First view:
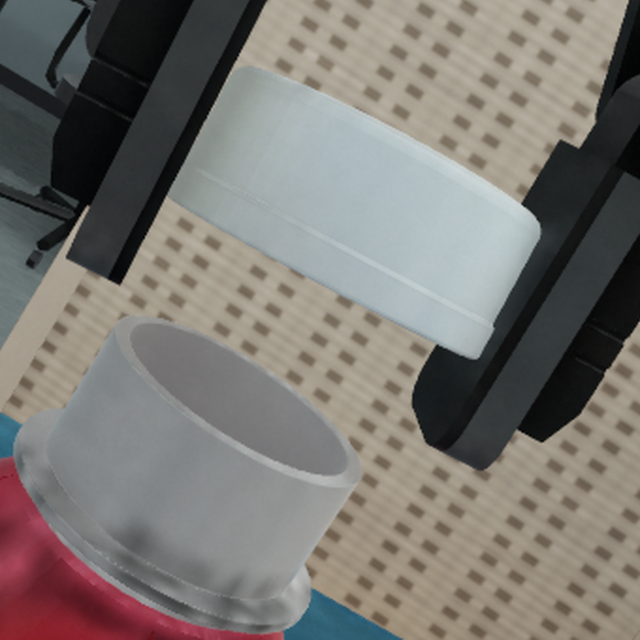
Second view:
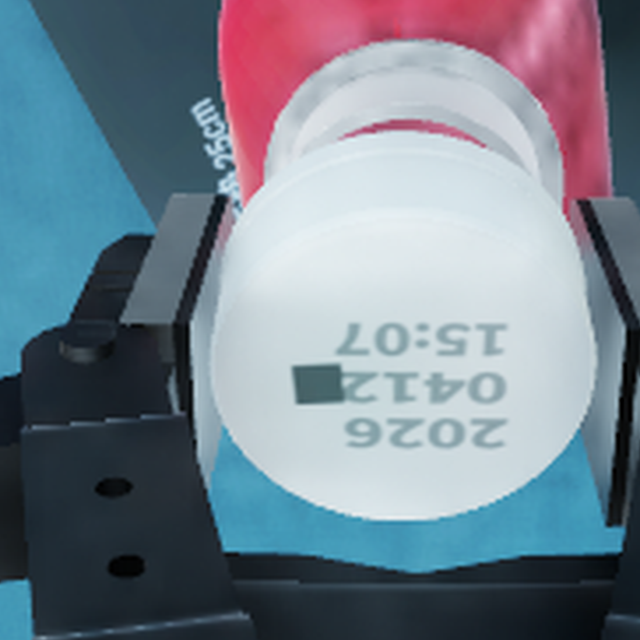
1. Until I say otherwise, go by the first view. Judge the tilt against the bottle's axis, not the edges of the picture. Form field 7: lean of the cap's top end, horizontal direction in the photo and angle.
Left, 5°
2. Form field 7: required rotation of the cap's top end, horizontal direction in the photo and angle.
Right, 5°
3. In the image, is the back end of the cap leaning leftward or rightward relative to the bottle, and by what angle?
Leftward, 5°
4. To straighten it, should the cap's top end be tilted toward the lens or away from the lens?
Toward the lens, 8 degrees.
